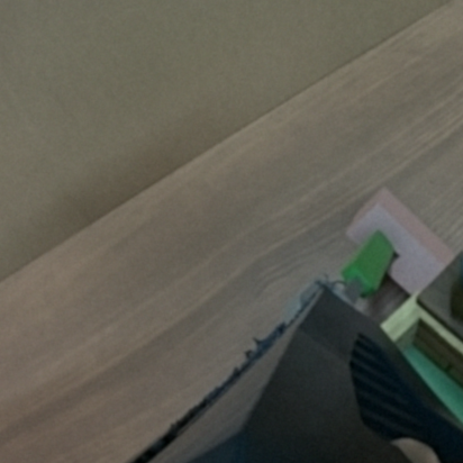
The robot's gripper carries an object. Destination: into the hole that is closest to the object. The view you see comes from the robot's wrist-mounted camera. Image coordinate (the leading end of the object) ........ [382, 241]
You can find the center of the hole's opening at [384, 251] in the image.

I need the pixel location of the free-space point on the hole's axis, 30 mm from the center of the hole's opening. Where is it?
[380, 273]
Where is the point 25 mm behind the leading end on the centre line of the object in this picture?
[374, 255]
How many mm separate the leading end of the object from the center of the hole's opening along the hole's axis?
3.7 mm
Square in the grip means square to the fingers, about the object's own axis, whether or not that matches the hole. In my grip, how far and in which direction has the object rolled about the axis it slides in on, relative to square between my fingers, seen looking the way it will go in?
7° clockwise
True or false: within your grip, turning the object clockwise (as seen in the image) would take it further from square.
True
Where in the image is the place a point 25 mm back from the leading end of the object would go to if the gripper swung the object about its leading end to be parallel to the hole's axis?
[377, 258]
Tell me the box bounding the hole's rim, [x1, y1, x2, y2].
[369, 237, 400, 266]
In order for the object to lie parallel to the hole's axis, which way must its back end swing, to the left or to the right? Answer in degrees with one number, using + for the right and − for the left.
4
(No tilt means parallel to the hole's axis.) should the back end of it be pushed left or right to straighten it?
right
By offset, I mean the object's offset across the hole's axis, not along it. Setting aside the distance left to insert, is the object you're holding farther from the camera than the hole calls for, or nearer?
Nearer
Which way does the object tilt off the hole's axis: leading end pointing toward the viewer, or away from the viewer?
away
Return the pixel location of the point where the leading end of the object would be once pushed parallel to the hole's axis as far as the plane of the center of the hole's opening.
[382, 239]
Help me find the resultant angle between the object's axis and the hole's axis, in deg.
5 degrees
